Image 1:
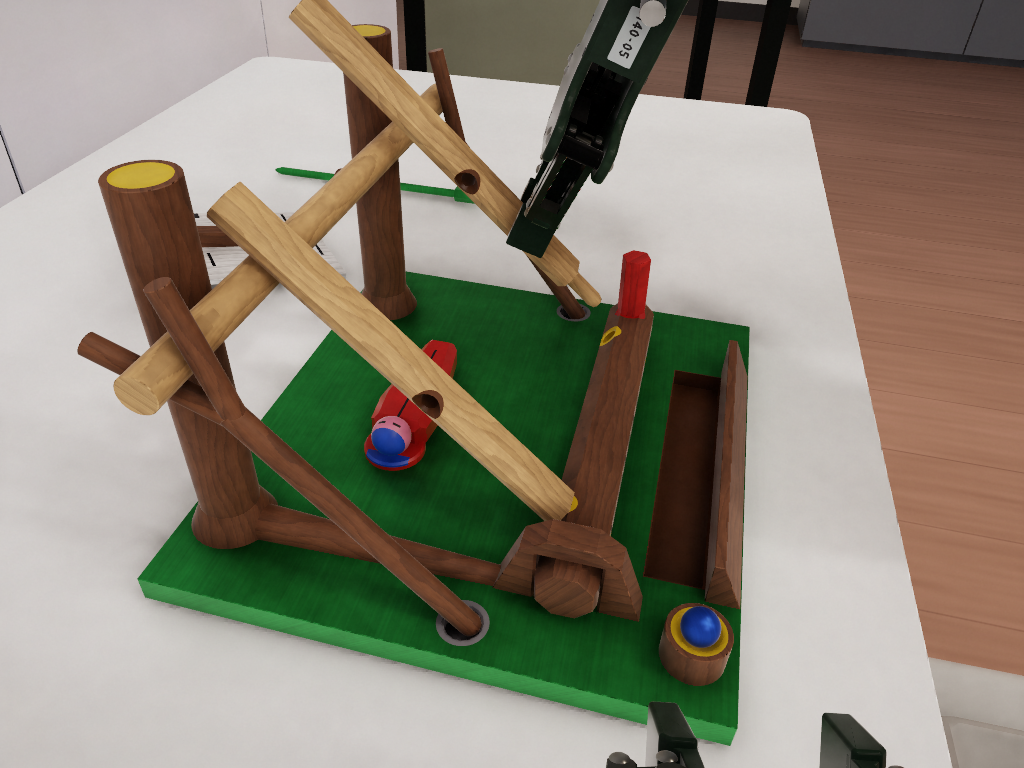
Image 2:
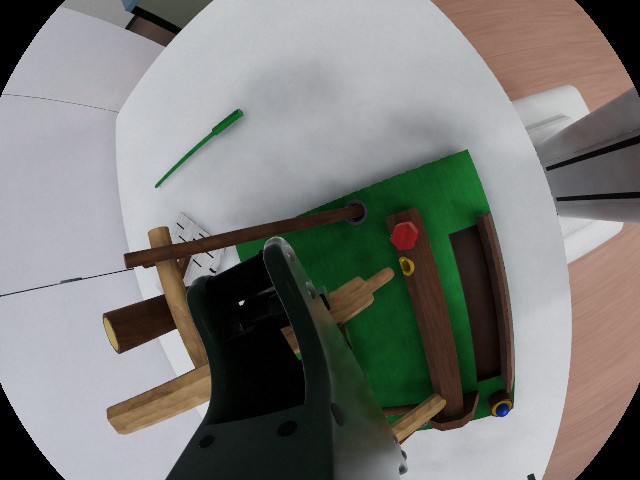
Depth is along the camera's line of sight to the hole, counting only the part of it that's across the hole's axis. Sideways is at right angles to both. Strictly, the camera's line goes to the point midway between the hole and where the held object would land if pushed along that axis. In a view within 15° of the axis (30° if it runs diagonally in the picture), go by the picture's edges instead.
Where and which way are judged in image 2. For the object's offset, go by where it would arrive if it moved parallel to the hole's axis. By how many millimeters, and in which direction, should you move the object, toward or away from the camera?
7.4 mm away from the camera

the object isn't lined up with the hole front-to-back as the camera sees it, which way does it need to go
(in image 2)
back, away from the camera

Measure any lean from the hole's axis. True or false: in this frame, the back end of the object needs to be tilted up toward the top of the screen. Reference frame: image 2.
True

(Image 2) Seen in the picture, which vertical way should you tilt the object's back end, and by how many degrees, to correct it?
Up, 8°

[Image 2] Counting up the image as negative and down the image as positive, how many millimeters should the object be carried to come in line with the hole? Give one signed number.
+1.3 mm
